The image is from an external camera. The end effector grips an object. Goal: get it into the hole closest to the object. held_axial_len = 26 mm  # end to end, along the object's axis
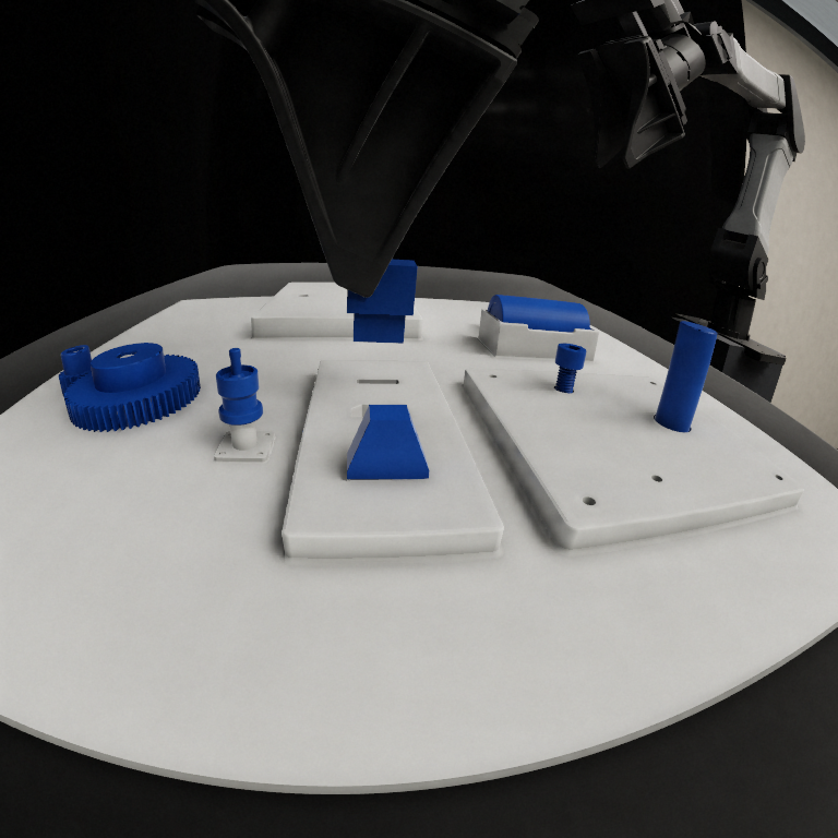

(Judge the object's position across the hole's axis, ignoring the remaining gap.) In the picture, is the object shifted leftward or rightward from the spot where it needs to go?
It's shifted leftward.
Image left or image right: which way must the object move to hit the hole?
Image right
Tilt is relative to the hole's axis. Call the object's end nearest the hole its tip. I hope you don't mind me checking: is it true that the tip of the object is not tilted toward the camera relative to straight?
Yes
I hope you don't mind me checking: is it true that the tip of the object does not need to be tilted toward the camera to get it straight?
No
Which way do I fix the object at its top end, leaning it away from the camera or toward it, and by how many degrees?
Away from the camera, 4°
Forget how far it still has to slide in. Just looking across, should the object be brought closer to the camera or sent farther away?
closer
